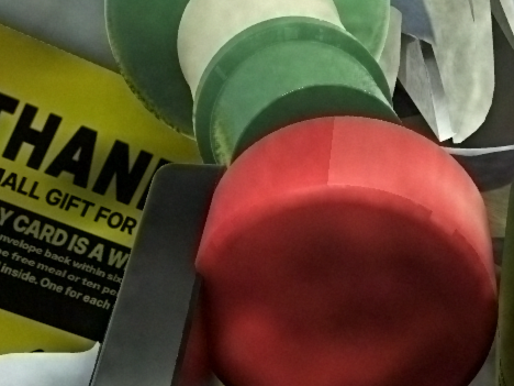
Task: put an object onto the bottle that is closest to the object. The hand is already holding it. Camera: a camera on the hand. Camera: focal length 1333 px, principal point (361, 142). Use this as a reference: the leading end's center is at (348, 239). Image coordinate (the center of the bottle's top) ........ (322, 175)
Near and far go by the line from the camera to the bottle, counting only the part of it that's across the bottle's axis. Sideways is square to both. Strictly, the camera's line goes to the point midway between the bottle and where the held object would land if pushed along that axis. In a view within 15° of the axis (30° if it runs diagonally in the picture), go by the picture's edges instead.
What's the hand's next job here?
Tilt the object's rear end 16° right, pivoting on its leading end. Move the object 3.6 mm to the far side. Then guide it straight on.
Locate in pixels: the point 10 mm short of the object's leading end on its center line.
(344, 300)
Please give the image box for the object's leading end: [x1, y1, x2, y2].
[207, 114, 490, 352]
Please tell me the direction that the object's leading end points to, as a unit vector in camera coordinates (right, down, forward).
[0.03, -0.46, 0.89]
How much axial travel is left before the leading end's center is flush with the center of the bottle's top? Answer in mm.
24.0 mm
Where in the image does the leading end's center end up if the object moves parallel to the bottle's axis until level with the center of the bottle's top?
(302, 151)
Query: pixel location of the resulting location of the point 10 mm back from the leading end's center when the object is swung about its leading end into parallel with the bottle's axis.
(372, 286)
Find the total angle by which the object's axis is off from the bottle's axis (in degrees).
16
